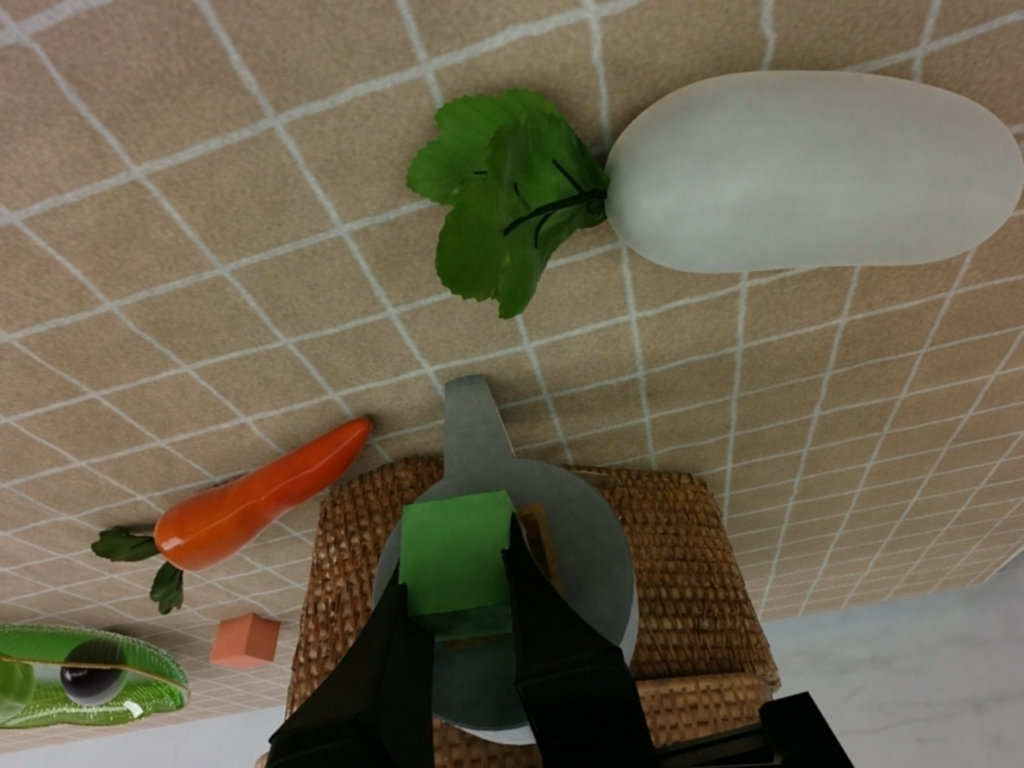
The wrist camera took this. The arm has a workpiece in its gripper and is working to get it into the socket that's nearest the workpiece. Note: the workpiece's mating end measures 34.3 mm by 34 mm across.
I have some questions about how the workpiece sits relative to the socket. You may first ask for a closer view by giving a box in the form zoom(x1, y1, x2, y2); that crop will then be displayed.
zoom(300, 458, 610, 768)
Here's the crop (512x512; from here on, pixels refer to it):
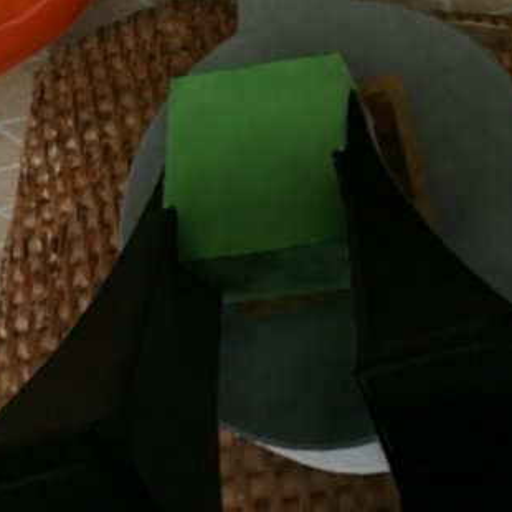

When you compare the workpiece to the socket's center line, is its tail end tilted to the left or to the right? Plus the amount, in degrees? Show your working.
Leading end at (302, 208)
30 mm back along its center line: (261, 158)
If it were straight, that would be at (259, 153)
The difference has a component of 2.0 px to the right
At about 5.22 px/mm, that's 2.0 / 5.22 = 0.4 mm
Its tail end leans asin(0.4 / 30) = 1° that way, so its leading end points to the left
=> 1° right

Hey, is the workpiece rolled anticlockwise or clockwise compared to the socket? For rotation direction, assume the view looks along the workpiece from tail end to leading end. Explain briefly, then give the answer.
Across its leading end, its midline runs from (225, 218) to (380, 197)
Matched to the socket, that would run from (226, 229) to (378, 186)
So it's rolled about 7° clockwise
=> clockwise

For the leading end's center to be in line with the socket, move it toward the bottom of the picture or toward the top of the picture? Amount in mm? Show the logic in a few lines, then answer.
Leading end at (302, 208), socket at (325, 188)
Gap along the axis ≈ 1.0 mm
Pushed straight in, it lands at (303, 209)
Its miss has a component of 19.4 px toward the bottom of the picture
Scale that way ≈ 4.74 px/mm
Offset = 19.4 / 4.74 = 4.1 mm
=> 4.1 mm up

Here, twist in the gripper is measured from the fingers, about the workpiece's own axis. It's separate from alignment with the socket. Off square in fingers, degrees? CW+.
+7°

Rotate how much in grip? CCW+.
+7°

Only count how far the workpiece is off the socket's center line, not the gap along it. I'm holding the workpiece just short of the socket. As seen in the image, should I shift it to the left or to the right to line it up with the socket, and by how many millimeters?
To the right, 4.7 mm

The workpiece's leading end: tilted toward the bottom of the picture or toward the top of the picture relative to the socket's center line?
up

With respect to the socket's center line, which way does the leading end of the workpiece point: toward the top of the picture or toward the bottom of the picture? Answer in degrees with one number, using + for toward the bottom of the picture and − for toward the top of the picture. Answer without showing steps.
-2

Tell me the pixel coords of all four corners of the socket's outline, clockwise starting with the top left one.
(236, 132), (388, 89), (428, 253), (254, 301)

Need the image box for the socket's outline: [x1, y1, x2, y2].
[236, 89, 428, 301]

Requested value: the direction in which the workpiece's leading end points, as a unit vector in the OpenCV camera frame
[0.21, 0.60, 0.78]
